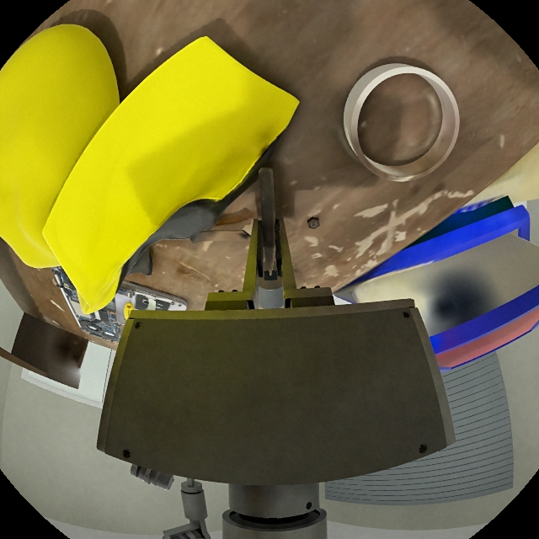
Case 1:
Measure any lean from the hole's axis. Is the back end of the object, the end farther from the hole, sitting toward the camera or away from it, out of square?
Away from it

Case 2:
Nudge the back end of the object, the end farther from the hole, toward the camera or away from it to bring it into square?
Toward the camera
